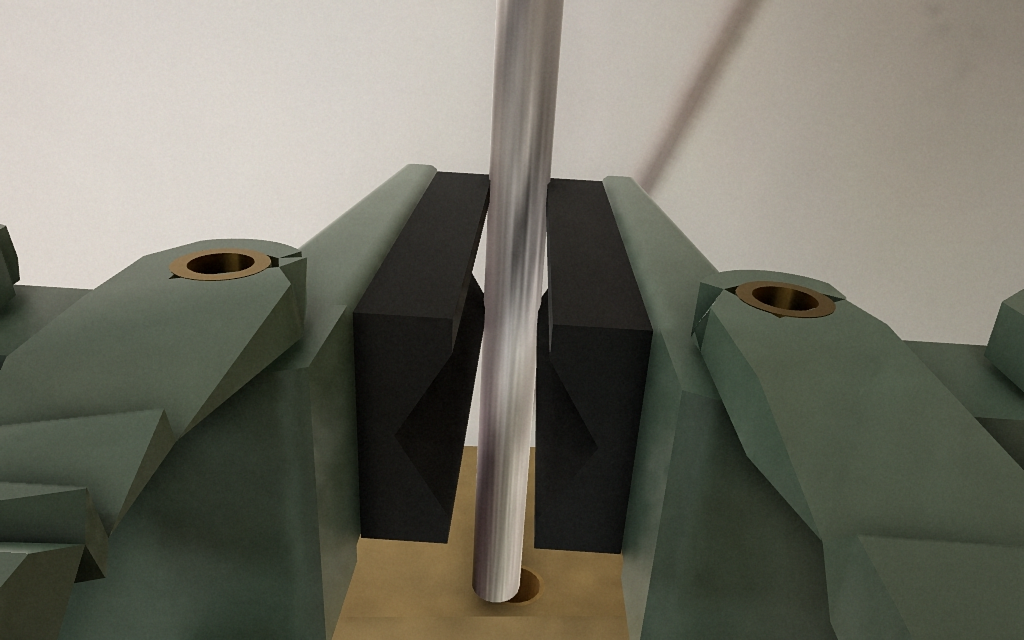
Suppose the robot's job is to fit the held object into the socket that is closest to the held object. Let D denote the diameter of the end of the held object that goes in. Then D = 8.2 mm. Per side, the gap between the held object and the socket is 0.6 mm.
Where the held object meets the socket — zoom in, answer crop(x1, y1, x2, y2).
crop(380, 420, 600, 640)
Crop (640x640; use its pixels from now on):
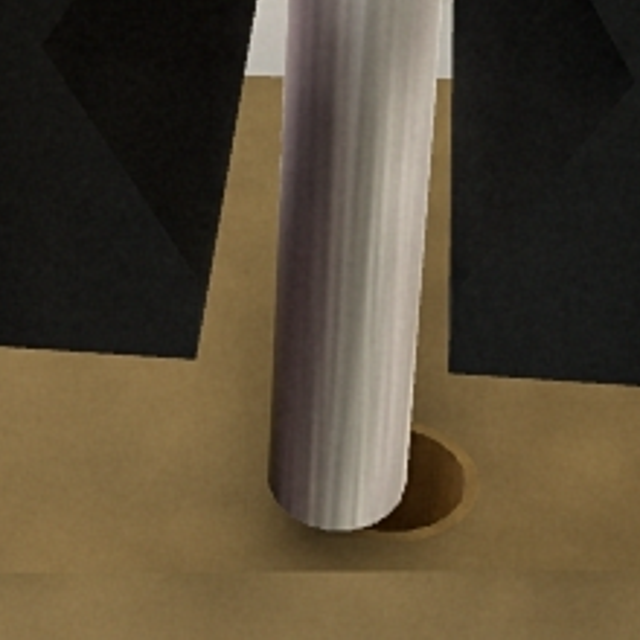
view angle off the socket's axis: 51 deg
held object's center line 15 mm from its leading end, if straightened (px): (347, 266)
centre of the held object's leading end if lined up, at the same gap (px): (388, 465)
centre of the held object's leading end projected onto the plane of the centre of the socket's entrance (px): (335, 495)
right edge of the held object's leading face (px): (405, 487)

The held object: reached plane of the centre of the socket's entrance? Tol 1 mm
yes

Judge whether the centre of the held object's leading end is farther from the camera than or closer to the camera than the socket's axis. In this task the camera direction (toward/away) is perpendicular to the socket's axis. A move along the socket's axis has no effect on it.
closer

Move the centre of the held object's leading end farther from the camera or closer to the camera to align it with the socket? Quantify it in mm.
2 mm farther
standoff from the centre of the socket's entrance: 1 mm
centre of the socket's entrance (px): (388, 477)
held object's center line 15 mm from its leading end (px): (348, 279)

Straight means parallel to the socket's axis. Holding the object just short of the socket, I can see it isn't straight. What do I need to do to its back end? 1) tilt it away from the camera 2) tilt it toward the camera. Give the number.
1

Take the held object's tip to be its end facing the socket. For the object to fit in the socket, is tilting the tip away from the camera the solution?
No
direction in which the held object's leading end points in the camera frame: [-0.05, 0.91, 0.40]
